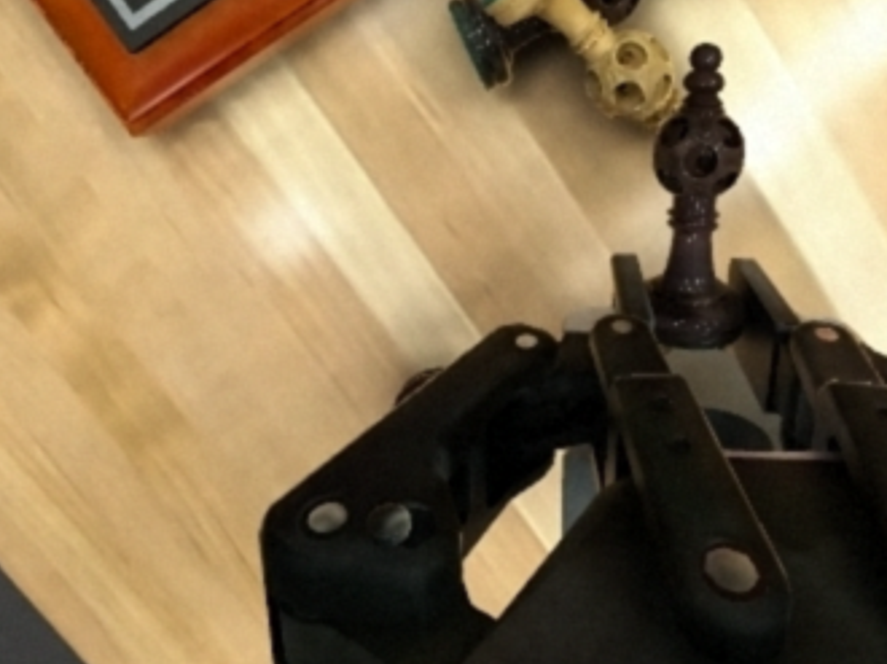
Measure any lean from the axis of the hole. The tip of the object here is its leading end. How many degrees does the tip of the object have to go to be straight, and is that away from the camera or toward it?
2.5°, toward the camera
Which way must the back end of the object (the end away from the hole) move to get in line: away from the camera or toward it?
Away from the camera
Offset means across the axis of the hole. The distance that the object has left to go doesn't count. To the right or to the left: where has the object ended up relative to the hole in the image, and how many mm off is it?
To the left, 7 mm
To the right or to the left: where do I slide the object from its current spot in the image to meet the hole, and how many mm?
To the right, 7 mm
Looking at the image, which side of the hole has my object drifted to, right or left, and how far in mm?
Left, 7 mm
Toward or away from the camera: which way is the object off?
Away from the camera
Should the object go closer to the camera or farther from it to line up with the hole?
Closer
